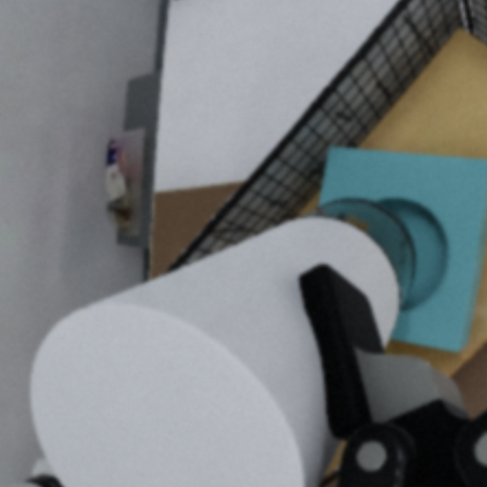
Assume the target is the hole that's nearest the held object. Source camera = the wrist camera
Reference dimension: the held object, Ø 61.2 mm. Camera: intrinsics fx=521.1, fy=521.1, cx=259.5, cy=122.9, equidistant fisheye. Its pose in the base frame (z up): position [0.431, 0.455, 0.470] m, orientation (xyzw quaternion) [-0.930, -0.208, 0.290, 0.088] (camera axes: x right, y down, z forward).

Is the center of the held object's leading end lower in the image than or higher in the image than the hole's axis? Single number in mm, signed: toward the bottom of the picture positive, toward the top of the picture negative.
5.6

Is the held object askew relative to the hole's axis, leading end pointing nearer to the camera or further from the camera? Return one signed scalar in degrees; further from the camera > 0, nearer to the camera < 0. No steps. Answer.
11

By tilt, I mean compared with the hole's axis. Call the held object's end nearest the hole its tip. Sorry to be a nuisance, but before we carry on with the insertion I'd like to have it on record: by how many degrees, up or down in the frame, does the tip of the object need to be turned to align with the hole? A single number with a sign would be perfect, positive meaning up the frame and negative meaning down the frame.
-13°

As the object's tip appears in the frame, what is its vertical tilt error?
Tip tilted up

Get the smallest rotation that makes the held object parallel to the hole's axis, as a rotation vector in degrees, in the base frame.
[-9, -15, 0]

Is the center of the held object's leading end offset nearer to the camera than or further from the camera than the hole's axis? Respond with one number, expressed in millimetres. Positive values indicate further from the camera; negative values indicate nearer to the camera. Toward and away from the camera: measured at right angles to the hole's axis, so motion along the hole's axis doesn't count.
6.9

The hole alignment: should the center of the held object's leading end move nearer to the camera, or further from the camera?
nearer

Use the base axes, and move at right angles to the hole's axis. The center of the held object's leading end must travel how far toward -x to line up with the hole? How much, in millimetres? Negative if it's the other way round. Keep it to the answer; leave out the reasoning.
-5.0

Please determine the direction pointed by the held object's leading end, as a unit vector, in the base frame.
[-0.25, 0.16, -0.96]

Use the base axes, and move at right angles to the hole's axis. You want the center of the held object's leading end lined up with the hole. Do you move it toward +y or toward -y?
+y

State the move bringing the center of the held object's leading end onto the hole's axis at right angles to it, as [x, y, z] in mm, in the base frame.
[5.0, 7.4, 0.0]
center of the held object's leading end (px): (353, 259)
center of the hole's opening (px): (391, 255)
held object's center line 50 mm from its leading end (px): (329, 285)
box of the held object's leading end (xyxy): [293, 197, 416, 319]
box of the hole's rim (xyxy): [337, 197, 448, 312]
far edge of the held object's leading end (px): (293, 251)
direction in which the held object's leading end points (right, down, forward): [0.36, 0.05, 0.93]

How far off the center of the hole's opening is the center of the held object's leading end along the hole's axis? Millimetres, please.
Can't tell exactly from this far: about 34 to 64 mm. A closer look would help.
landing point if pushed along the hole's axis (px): (377, 263)
